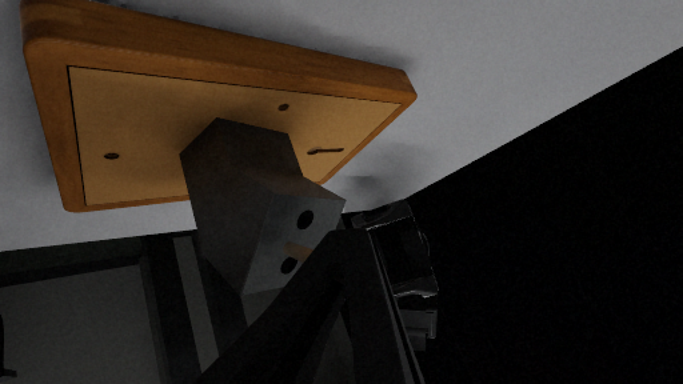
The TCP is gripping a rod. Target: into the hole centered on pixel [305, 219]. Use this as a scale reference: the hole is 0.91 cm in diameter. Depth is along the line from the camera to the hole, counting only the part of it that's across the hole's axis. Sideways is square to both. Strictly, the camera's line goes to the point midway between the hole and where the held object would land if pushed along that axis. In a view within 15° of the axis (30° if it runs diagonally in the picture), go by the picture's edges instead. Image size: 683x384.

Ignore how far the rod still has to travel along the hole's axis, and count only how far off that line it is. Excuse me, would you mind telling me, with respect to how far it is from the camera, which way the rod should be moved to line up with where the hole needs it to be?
Farther from the camera

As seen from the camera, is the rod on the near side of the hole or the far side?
near

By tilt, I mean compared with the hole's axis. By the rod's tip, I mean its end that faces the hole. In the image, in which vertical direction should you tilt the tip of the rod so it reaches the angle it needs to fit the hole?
Up

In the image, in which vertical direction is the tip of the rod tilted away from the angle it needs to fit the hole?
Down

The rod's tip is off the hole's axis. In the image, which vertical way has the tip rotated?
Down

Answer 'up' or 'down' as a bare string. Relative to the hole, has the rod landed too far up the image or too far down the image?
down

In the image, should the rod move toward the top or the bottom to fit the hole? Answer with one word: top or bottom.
top
